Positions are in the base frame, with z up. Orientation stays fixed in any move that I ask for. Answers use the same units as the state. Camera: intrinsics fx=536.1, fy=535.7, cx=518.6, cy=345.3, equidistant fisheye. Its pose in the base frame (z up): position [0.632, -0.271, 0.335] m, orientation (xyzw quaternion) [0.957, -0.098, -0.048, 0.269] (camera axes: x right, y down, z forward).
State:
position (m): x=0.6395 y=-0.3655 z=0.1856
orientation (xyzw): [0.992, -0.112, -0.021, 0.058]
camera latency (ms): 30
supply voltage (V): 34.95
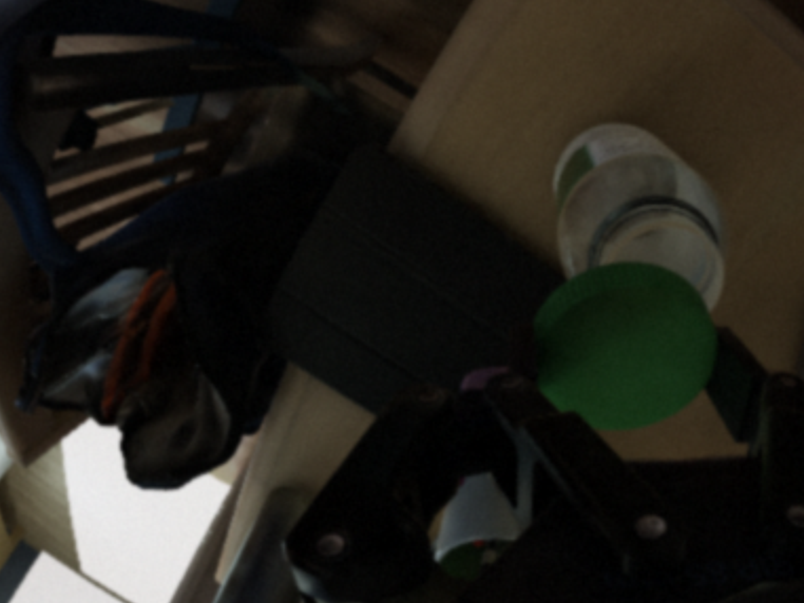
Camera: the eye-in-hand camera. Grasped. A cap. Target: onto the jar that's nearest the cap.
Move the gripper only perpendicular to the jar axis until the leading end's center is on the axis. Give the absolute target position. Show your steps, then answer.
Now at x=0.6395 y=-0.3655 z=0.1856
Move by x=0.0216 y=0.0006 z=0.0000
x: 0.6395 + 0.0216 = 0.6611
y: -0.3655 + 0.0006 = -0.3649
z: 0.1856 + 0.0000 = 0.1856
Answer: x=0.6611 y=-0.3649 z=0.1856
